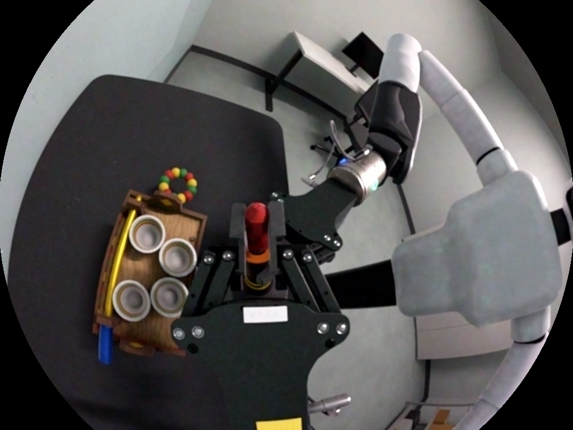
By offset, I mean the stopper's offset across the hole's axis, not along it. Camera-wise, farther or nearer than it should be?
Nearer

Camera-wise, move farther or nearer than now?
Farther

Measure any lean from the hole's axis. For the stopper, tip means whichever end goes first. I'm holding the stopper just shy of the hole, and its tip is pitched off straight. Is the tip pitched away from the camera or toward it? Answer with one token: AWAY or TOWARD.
AWAY

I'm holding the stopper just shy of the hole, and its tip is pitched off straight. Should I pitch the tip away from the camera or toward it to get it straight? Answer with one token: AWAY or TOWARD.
TOWARD

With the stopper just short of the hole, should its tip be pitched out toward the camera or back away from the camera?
Out toward the camera
